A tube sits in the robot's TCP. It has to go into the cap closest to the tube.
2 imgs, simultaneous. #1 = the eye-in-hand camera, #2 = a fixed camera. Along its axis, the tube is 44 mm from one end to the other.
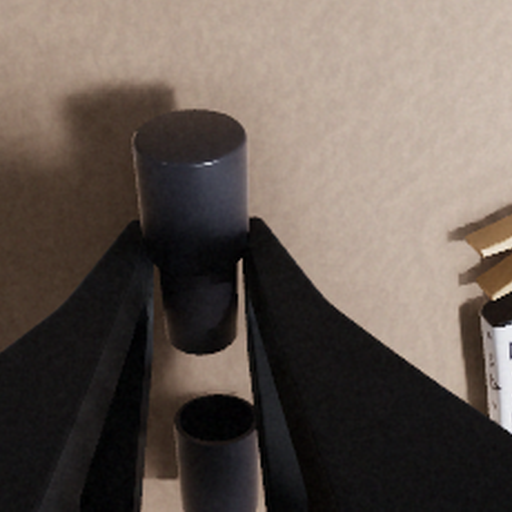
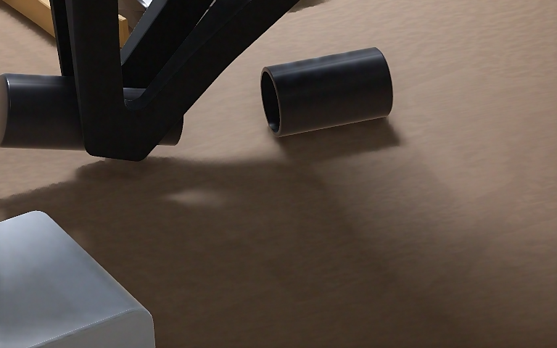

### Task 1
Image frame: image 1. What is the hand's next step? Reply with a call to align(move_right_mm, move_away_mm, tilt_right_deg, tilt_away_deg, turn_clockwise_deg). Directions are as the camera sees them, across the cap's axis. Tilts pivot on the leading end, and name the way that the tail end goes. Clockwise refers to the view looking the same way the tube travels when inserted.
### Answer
align(2.1, 1.7, 1, 14, 0)
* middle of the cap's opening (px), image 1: (216, 417)
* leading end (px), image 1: (202, 329)
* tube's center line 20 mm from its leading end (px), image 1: (196, 251)
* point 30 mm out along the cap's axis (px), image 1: (211, 302)
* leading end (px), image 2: (174, 117)
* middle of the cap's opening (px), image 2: (270, 102)
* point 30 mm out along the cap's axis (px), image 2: (152, 124)
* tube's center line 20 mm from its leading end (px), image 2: (95, 114)
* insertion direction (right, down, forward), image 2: [0.95, -0.19, 0.24]
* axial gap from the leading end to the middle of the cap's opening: 24.9 mm
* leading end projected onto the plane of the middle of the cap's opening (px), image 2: (272, 99)
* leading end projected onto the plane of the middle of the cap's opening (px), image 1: (206, 423)
